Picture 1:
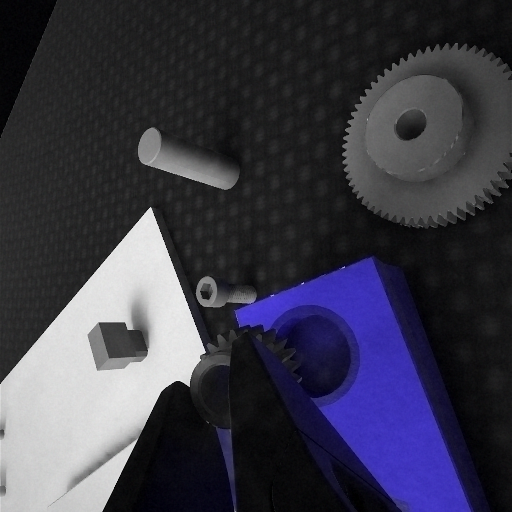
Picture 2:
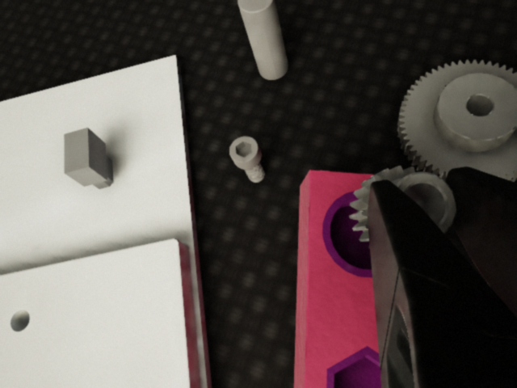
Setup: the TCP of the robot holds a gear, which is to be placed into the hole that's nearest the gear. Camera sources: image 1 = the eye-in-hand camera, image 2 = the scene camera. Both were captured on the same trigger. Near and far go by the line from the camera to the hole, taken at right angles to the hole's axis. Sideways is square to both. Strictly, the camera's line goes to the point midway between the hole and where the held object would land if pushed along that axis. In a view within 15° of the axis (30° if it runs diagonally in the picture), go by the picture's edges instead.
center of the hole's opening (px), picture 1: [309, 355]
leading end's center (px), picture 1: [257, 370]
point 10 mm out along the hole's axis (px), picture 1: [299, 357]
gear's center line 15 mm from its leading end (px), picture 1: [233, 384]
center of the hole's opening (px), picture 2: [366, 232]
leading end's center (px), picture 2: [389, 213]
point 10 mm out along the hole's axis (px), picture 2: [375, 227]
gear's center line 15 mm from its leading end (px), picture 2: [413, 207]
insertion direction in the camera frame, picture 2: [-0.07, 0.26, 0.96]
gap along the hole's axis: 32 mm
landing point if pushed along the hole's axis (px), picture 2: [355, 233]
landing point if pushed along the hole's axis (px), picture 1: [298, 360]

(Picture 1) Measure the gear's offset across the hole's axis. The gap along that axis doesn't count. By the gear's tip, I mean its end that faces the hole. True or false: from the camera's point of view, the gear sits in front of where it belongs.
False

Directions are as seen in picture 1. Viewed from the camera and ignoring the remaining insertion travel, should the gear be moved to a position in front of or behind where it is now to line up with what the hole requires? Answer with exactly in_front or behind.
in_front

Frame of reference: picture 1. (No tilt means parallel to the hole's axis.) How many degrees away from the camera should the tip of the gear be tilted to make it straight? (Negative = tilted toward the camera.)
-2°

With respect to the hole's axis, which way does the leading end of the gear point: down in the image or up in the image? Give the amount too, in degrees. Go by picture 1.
7° up

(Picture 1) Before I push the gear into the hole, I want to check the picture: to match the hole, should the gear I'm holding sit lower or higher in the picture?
higher

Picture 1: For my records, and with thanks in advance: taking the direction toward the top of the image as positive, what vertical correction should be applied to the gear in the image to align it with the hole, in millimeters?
+1 mm
